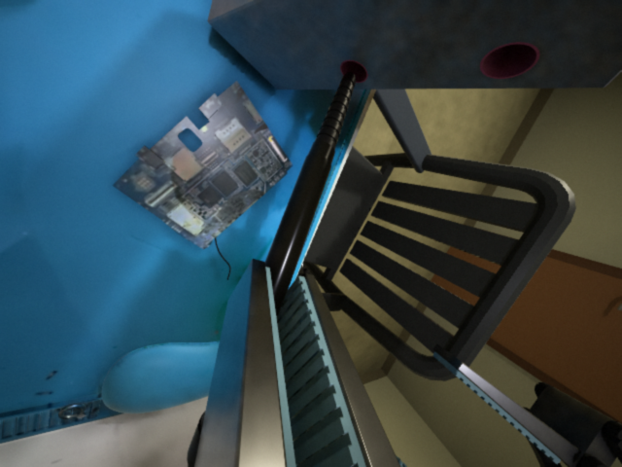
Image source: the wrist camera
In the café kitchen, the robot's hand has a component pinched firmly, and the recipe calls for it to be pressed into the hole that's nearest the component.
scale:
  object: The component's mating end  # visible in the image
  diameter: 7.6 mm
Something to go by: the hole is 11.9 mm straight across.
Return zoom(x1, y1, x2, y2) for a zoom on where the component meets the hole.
zoom(310, 40, 410, 140)
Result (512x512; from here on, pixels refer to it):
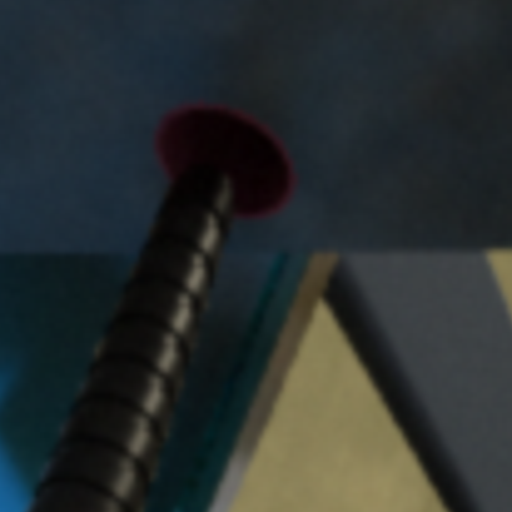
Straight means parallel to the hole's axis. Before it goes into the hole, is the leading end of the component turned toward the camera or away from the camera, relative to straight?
away
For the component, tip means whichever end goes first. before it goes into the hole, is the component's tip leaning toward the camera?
no
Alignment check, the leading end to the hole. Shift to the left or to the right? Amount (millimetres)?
Right, 0.7 mm
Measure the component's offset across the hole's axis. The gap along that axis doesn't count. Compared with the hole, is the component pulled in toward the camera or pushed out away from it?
Pushed out
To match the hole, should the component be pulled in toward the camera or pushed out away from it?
Pulled in
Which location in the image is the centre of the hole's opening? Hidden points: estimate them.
[224, 164]
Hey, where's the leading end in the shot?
[205, 190]
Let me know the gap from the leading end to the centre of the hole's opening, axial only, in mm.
1.2 mm
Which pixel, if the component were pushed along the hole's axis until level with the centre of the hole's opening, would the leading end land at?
[211, 175]
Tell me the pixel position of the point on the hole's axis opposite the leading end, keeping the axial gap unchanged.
[218, 179]
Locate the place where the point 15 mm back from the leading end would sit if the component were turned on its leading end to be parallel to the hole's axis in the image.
[139, 364]
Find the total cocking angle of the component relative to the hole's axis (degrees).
15 deg
